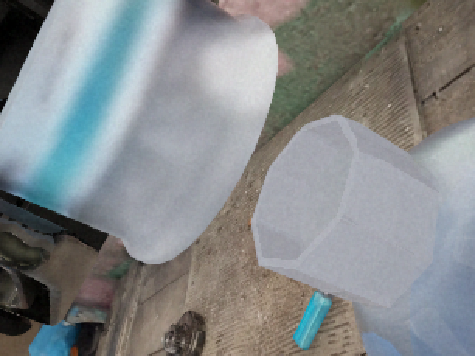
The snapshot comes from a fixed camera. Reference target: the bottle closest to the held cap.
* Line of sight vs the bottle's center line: 60 degrees
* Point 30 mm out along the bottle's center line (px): (128,108)

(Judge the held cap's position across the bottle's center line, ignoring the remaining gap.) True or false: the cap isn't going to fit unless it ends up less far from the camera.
False
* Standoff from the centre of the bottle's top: 21.9 mm

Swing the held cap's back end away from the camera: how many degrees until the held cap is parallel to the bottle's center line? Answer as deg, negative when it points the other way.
4

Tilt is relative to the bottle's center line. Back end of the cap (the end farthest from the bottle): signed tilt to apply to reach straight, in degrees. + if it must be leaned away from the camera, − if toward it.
4°

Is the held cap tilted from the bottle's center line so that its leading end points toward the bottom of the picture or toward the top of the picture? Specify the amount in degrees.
1 degree up
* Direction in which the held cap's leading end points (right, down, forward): [0.79, 0.38, 0.49]
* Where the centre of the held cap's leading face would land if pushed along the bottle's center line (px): (321,200)
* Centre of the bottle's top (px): (297,190)
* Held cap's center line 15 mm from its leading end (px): (84,85)
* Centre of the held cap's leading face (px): (194,138)
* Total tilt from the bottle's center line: 4 degrees
